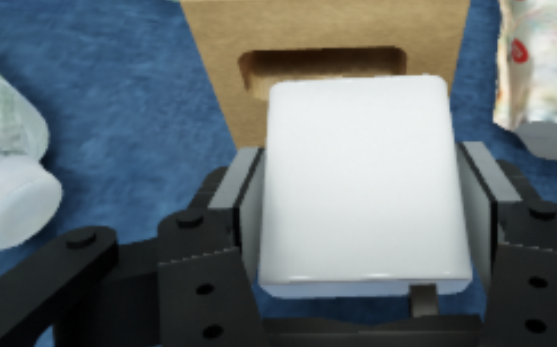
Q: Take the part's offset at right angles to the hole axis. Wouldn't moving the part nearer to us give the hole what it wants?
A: No
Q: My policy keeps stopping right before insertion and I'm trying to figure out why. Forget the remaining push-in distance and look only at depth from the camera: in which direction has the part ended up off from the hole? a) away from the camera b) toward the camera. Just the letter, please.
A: b
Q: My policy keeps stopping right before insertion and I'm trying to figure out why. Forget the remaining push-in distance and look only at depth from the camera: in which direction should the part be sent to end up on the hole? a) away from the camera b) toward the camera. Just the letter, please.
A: a
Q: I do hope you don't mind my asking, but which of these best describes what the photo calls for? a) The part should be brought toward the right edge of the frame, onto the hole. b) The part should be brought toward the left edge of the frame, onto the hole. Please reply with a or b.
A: b
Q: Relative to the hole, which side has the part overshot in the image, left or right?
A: Right
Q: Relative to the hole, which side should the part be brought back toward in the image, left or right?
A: Left
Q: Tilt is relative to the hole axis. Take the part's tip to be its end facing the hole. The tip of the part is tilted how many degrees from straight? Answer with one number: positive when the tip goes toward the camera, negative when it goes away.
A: +7°
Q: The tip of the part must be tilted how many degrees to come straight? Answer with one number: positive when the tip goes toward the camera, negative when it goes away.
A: -7°
